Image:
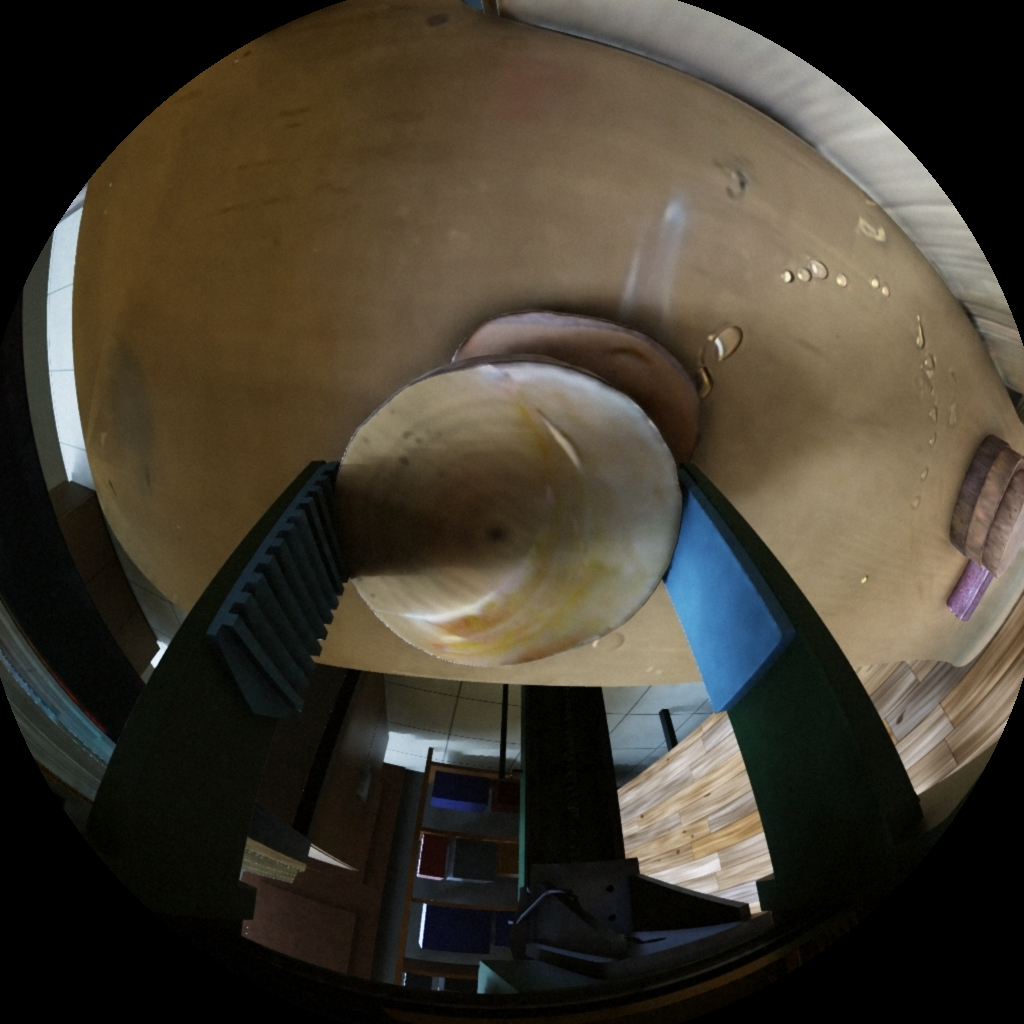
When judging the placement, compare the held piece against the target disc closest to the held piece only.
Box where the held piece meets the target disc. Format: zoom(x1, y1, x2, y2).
zoom(200, 140, 780, 720)
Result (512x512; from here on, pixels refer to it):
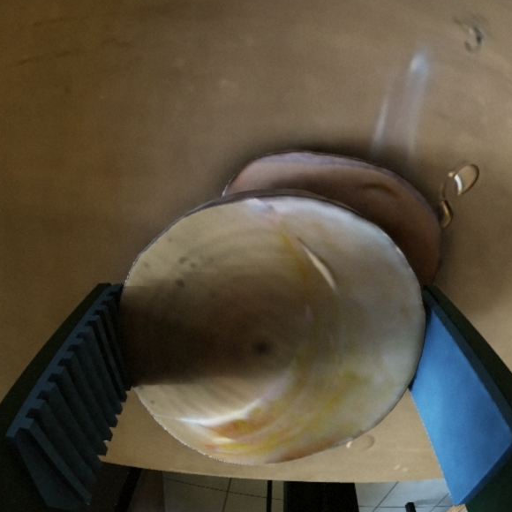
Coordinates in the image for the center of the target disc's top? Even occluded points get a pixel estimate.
(334, 247)
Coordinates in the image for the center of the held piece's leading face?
(271, 322)
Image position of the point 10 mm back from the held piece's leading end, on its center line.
(270, 339)
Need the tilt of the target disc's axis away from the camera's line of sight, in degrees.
17.2
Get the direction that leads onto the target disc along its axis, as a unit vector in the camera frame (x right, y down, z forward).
[0.02, -0.49, 0.87]
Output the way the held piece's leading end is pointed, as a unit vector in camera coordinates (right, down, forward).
[0.03, -0.42, 0.91]
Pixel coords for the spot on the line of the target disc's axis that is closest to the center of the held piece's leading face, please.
(342, 263)
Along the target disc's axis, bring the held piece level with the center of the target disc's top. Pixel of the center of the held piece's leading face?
(273, 300)
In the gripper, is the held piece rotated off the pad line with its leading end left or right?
Right
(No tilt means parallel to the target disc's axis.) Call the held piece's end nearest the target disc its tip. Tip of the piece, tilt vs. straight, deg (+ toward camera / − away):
-4.2°
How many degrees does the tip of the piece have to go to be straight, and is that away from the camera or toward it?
4.2°, toward the camera
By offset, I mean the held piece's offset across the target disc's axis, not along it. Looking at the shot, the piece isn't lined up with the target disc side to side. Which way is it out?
Left
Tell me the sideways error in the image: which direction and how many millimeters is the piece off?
Left, 20.6 mm
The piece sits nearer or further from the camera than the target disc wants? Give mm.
Further, 13.8 mm.
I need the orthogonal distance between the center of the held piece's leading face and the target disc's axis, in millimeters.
24.8
